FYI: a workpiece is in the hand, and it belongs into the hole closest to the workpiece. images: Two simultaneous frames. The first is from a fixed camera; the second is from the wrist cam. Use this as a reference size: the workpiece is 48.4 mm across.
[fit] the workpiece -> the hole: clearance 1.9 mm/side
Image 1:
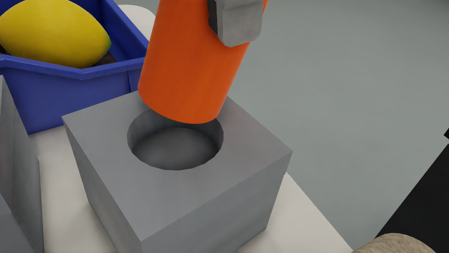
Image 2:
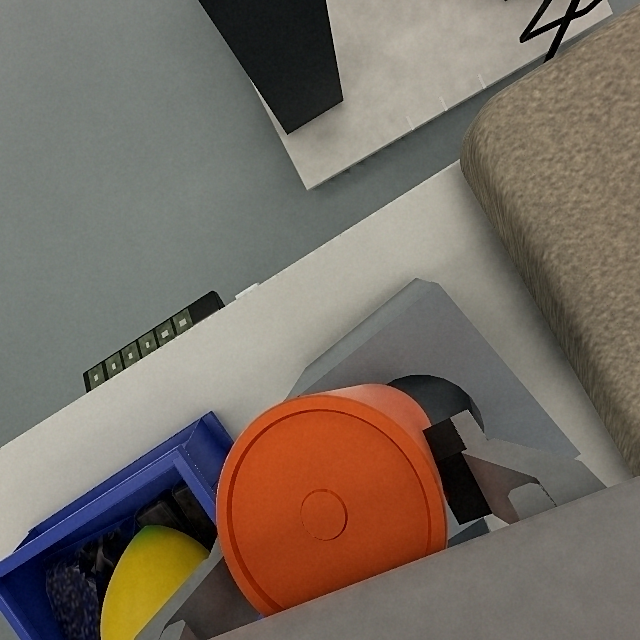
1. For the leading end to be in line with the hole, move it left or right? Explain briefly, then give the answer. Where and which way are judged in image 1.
Leading end at (179, 97), hole at (176, 133)
Gap along the axis ≈ 9.7 mm
Pushed straight in, it lands at (179, 110)
Its miss has a component of 3.6 px right
Scale that way ≈ 1.76 px/mm
Offset = 3.6 / 1.76 = 2.0 mm
=> left
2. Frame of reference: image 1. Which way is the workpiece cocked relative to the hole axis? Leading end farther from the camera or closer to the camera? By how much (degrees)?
closer, 5°
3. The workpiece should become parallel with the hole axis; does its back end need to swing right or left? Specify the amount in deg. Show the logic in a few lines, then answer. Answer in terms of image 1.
Leading end at (179, 97)
30 mm back along its center line: (196, 51)
If it were straight, that would be at (180, 51)
The difference has a component of 16.2 px right
At about 1.94 px/mm, that's 16.2 / 1.94 = 8.4 mm
Its back end leans asin(8.4 / 30) = 16° that way, so its leading end points left
=> left, 16°
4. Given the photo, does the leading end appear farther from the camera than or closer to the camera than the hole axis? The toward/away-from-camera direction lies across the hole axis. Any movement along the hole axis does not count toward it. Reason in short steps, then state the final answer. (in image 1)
Image 1: leading end at (179, 97), hole at (176, 133)
Image 2: leading end at (374, 443), hole at (420, 433)
Let g be the gap along the axis, d the offset away from image 1's camera, and s the offset to the right in image 1
s ≈ 2.0 mm
In image 1 it looks 20.5 mm out along the axis: 0.72 g + 0.69 d - 0.01 s = 20.5
In image 2 it looks -19.0 mm across the axis (right is positive): -0.99 d + 0.15 s = -19.0
Solving: g = 9.8 mm, d = 19.5 mm
=> farther
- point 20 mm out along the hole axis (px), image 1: (176, 105)
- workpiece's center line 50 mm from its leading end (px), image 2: (353, 472)
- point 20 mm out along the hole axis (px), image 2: (426, 456)
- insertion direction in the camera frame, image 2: [0.13, -0.14, 0.98]
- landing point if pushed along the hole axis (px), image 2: (374, 433)
